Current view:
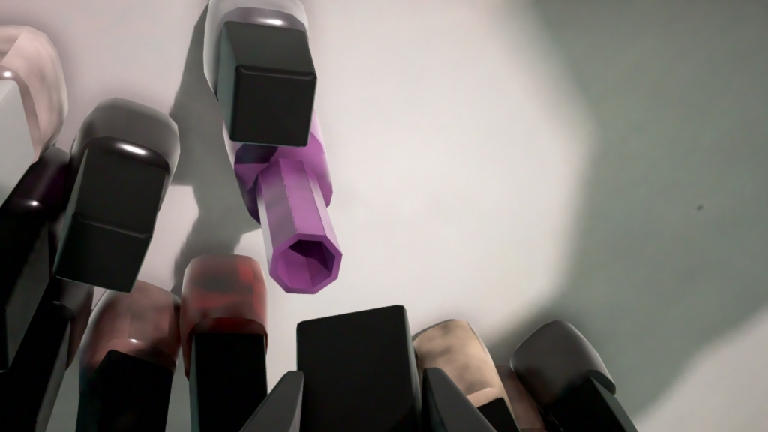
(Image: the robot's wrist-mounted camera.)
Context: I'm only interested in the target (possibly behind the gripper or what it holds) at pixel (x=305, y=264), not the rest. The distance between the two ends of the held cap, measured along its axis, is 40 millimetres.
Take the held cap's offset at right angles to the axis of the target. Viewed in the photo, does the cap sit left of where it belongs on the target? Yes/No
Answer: No
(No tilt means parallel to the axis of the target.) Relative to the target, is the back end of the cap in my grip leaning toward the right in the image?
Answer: No
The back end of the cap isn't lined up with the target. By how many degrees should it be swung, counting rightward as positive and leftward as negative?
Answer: +8.8°
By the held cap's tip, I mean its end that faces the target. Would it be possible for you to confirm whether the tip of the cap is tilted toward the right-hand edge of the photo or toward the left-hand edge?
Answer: It is tilted toward the right-hand edge.
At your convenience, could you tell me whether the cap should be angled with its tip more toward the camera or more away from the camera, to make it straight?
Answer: Toward
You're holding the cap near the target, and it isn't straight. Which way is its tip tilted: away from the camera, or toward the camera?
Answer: away
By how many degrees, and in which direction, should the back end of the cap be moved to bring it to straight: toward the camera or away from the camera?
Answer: 2.9°, away from the camera
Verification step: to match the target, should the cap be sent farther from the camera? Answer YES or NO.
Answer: NO
